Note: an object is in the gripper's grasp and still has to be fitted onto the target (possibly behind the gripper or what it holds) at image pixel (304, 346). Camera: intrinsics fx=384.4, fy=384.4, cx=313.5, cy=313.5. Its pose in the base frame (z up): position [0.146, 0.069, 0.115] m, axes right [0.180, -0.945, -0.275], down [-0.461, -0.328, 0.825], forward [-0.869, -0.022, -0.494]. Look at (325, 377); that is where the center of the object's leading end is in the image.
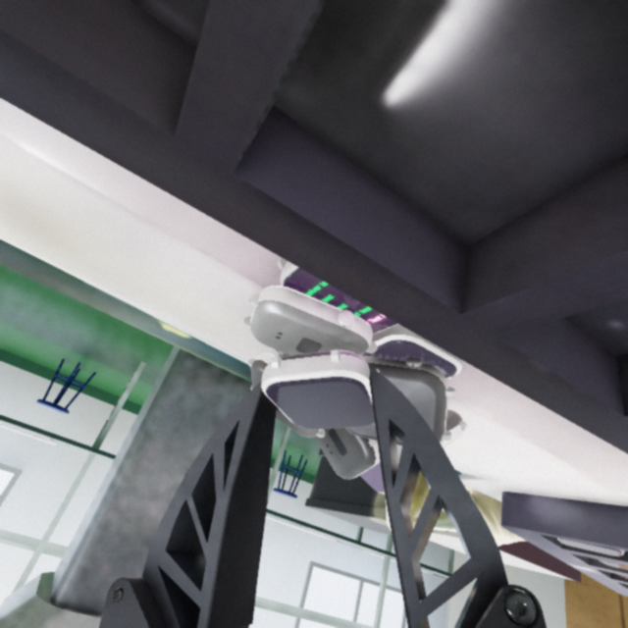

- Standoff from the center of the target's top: 9.3 mm
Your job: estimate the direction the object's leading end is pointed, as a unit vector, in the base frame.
[-0.13, 0.21, -0.97]
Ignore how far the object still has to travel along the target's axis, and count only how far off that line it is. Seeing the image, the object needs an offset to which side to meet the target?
The left
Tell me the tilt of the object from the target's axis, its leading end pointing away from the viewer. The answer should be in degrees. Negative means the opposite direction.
+7
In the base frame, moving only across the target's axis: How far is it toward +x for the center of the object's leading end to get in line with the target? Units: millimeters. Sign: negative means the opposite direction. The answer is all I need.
-0.4
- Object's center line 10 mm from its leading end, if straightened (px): (318, 403)
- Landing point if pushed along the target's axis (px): (332, 355)
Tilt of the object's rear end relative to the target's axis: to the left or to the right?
Right
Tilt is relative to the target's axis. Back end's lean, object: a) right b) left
a
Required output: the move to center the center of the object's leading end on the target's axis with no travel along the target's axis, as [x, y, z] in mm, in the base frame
[-0.4, 11.2, 0.0]
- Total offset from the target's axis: 11.2 mm
